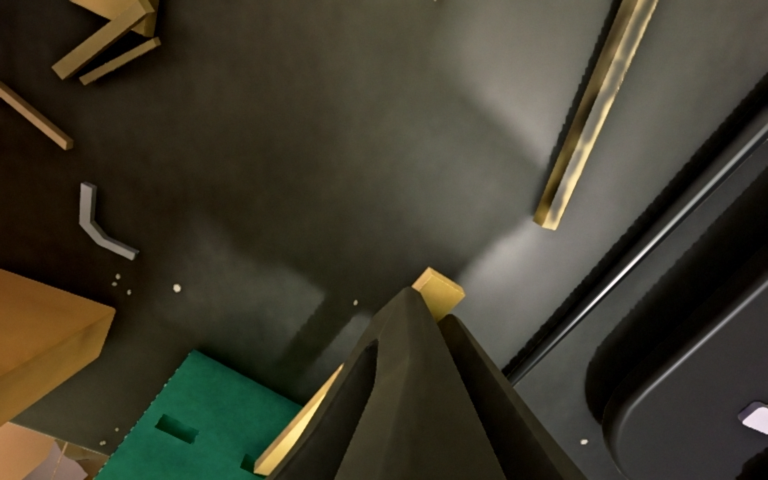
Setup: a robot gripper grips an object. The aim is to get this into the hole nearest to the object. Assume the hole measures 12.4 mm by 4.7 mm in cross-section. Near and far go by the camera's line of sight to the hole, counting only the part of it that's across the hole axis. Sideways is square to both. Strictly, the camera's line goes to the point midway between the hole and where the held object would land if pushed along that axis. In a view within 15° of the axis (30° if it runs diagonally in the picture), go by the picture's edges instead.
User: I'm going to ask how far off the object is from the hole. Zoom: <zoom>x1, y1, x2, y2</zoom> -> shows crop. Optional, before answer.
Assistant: <zoom>230, 380, 330, 480</zoom>
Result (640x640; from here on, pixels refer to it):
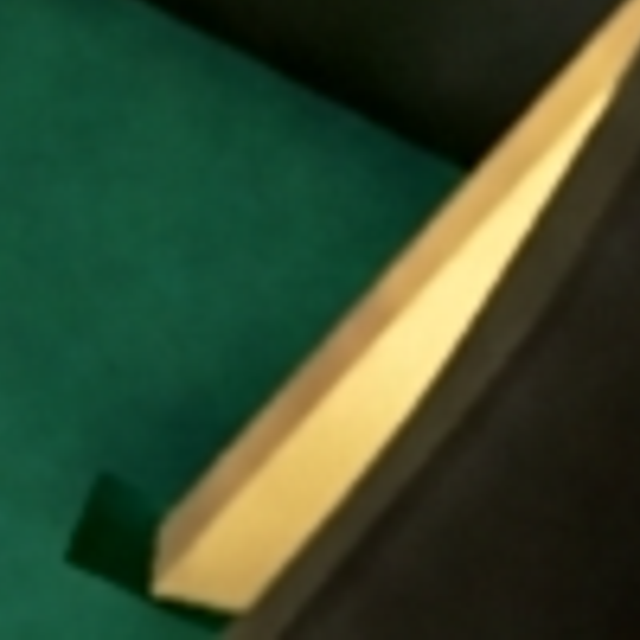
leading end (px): (251, 585)
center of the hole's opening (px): (191, 567)
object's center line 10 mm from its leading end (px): (351, 480)
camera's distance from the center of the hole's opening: 14.5 cm
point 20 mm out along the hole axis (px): (383, 358)
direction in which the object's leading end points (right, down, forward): [-0.59, 0.72, 0.37]
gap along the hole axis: 2.4 mm
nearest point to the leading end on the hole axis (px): (213, 543)
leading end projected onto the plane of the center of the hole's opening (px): (229, 608)
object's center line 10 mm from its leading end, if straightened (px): (347, 483)

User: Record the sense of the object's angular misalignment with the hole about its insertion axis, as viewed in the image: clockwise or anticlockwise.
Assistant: anticlockwise

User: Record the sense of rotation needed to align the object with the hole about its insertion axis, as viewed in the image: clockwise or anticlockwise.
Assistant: clockwise

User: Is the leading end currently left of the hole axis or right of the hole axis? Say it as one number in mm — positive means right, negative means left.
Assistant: +2.7

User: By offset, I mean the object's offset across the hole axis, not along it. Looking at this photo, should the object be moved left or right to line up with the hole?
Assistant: It should be moved left.

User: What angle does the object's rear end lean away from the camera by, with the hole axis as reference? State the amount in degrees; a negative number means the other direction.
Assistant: +1
